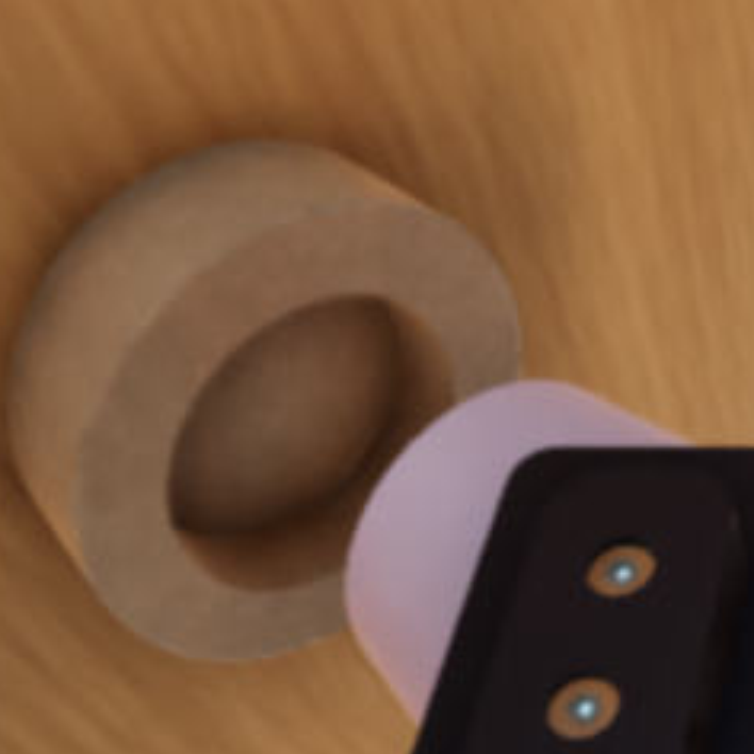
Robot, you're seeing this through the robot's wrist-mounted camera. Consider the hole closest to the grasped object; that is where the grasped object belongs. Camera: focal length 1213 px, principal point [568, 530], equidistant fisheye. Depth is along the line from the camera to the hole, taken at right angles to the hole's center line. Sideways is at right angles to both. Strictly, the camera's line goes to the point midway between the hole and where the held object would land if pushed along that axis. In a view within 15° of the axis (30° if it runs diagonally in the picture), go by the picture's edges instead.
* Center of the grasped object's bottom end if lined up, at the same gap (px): [452, 573]
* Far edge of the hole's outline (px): [401, 520]
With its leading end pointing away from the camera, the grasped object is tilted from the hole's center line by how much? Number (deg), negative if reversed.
6
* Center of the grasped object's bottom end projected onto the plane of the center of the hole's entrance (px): [358, 420]
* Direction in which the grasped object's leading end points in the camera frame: [-0.61, -0.48, 0.63]
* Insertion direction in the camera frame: [-0.65, -0.52, 0.56]
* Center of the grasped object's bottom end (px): [496, 539]
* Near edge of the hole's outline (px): [219, 363]
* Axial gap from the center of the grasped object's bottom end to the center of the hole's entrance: 32 mm
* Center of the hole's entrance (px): [319, 450]
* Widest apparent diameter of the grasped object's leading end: 347 px
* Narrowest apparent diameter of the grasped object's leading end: 232 px
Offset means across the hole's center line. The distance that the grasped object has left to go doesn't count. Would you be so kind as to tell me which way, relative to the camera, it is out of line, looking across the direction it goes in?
Away from the camera
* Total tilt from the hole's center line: 6 degrees
